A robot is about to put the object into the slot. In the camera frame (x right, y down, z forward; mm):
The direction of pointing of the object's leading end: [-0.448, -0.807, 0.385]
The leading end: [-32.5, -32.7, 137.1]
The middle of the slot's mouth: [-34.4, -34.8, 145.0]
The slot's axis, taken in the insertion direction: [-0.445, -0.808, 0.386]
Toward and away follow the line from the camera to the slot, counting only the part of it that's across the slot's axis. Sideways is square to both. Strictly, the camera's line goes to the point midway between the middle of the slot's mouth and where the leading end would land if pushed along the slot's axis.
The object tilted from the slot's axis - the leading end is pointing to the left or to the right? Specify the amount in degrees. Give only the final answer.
left, 0.2°

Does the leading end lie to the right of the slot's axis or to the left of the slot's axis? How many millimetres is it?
left, 0.1 mm

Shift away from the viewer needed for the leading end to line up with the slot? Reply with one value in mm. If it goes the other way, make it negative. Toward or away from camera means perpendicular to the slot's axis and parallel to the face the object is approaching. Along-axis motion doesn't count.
+6.3
